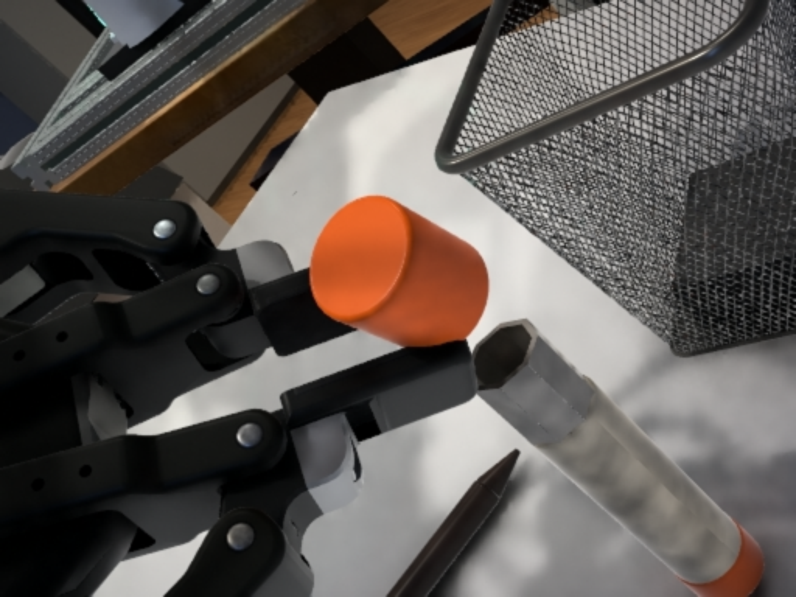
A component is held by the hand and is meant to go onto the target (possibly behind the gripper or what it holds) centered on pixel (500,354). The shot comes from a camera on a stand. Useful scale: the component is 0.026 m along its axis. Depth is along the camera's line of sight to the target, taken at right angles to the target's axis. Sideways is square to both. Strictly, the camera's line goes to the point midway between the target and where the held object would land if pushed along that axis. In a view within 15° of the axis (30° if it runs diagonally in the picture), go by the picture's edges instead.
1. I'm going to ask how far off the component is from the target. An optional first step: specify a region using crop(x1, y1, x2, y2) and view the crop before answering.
crop(280, 130, 610, 460)
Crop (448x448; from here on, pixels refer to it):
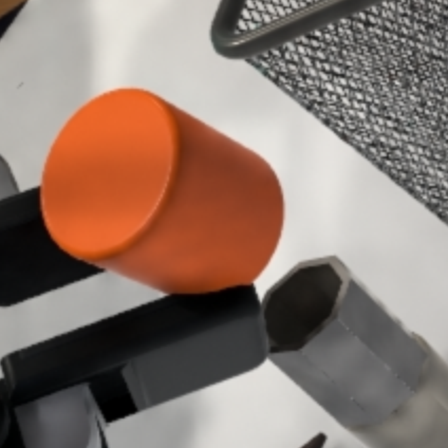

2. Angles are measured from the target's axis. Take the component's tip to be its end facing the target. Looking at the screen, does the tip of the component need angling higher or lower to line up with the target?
Lower

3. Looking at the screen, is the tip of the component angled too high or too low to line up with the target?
Too high

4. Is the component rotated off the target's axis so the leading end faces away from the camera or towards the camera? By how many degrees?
Away, 23 deg

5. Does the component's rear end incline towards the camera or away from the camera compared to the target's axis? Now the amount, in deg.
Towards, 23 deg
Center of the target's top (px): (299, 304)
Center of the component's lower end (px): (217, 225)
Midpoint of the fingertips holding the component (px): (227, 245)
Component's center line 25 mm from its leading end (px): (111, 174)
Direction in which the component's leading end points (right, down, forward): [0.60, 0.28, 0.75]

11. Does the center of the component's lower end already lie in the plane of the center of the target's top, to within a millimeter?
No
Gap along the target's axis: 20.1 mm
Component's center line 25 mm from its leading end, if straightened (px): (105, 117)
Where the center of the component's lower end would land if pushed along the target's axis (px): (298, 304)
